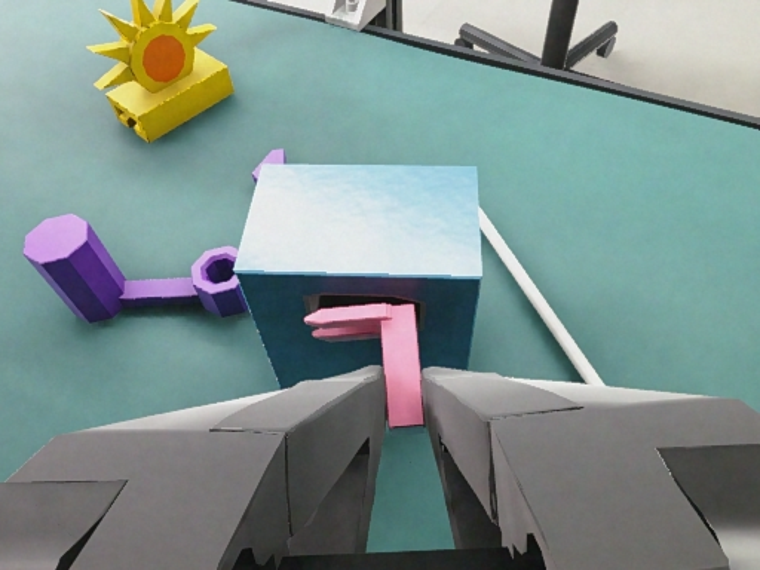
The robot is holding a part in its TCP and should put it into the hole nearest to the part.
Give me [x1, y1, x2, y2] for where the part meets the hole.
[240, 180, 470, 410]
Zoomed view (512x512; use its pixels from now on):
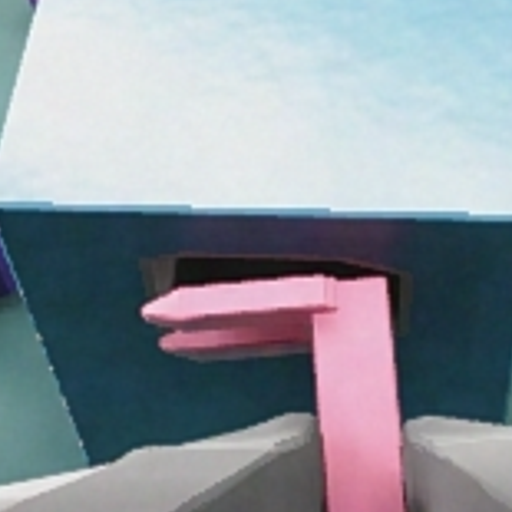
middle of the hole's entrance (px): [278, 300]
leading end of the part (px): [269, 304]
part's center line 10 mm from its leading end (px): [274, 395]
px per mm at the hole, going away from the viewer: 5.0
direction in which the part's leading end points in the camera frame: [-0.06, -0.91, 0.41]
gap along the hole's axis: 4.1 mm
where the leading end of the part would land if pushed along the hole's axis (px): [272, 273]
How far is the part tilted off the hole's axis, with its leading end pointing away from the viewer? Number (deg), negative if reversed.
-12.0
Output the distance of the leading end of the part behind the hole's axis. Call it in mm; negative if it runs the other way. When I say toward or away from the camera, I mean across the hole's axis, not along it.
-5.2
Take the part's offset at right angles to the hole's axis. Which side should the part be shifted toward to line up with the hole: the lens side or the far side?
the far side
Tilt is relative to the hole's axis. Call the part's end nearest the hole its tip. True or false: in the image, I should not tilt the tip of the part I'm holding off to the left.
True
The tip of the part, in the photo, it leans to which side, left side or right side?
left
